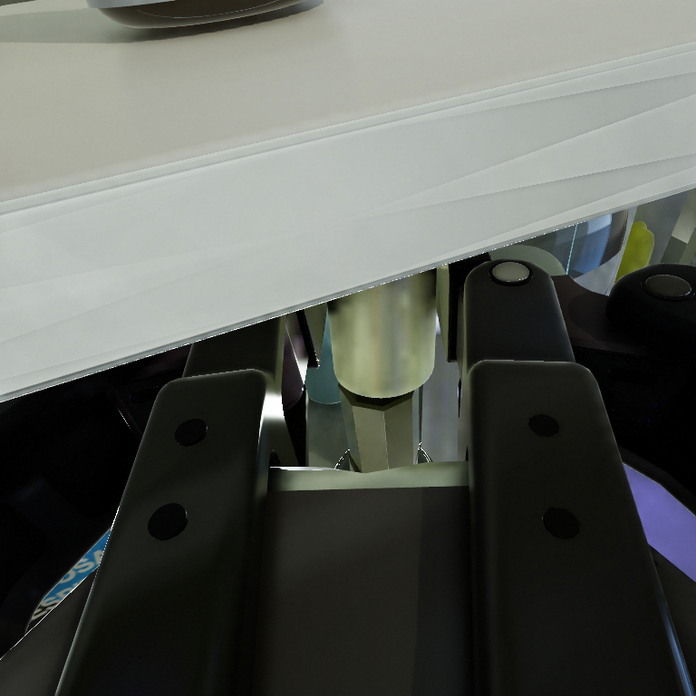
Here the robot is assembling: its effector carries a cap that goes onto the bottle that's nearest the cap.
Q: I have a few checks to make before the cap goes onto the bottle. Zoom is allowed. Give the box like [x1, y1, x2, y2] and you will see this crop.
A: [300, 260, 500, 460]
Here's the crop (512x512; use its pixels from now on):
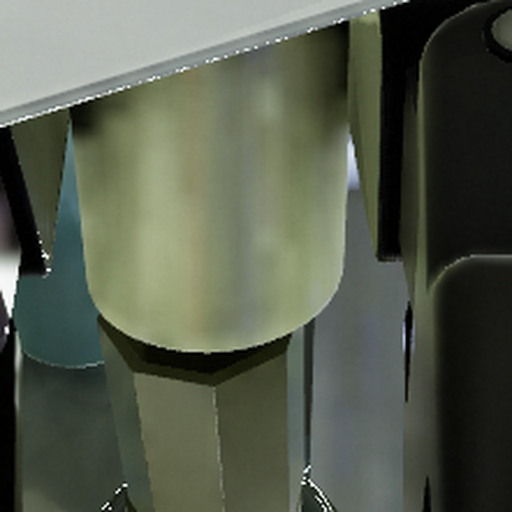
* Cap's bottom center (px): (214,275)
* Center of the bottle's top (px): (199,306)
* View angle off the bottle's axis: 43.2°
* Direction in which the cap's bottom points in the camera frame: [0.09, 0.82, 0.56]
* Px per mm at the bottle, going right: 10.0
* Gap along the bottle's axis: 4.1 mm
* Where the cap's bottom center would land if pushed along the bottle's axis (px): (217,304)
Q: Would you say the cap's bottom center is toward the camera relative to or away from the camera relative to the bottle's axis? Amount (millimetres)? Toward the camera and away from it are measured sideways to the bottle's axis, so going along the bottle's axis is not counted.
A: 0.1 mm away
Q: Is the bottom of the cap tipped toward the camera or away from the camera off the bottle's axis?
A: Toward
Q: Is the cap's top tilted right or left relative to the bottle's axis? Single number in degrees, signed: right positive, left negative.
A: 0.8
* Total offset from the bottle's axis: 1.7 mm
